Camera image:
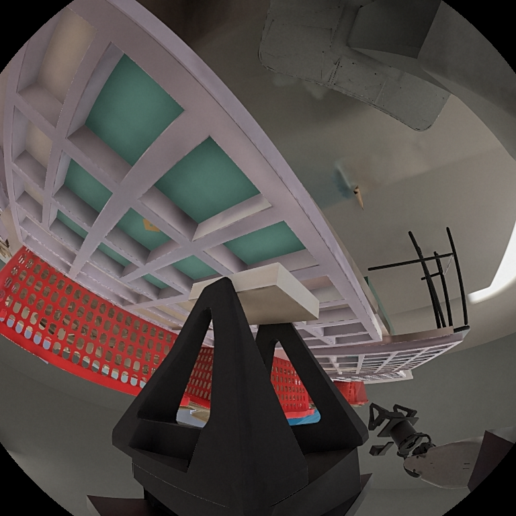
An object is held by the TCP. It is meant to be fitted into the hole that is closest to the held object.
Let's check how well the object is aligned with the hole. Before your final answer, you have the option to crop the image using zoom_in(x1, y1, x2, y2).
zoom_in(200, 160, 400, 360)
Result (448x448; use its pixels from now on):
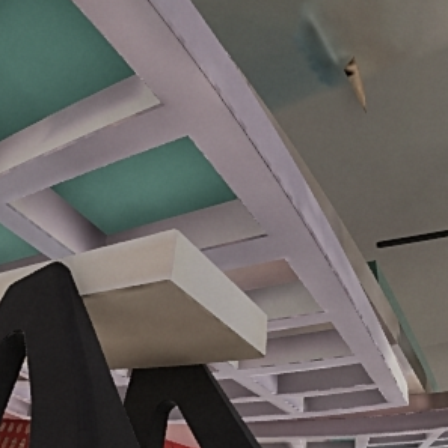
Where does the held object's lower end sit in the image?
(121, 296)
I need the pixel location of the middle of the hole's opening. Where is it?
(134, 218)
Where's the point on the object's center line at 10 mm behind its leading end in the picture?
(113, 339)
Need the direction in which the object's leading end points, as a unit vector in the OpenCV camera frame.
[0.16, -0.82, 0.55]
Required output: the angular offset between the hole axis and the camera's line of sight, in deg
56.1
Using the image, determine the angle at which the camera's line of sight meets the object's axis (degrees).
66.1
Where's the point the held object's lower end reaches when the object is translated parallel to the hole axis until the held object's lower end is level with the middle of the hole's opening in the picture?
(137, 200)
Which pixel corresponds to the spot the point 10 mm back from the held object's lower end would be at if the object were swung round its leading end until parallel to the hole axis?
(114, 339)
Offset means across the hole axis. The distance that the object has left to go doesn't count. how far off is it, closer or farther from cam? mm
closer, 8.2 mm
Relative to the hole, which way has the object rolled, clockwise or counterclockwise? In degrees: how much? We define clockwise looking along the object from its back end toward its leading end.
1.2° counterclockwise
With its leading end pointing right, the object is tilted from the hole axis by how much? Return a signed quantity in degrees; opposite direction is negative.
1.0
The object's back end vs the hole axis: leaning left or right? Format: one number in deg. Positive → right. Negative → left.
-1.0
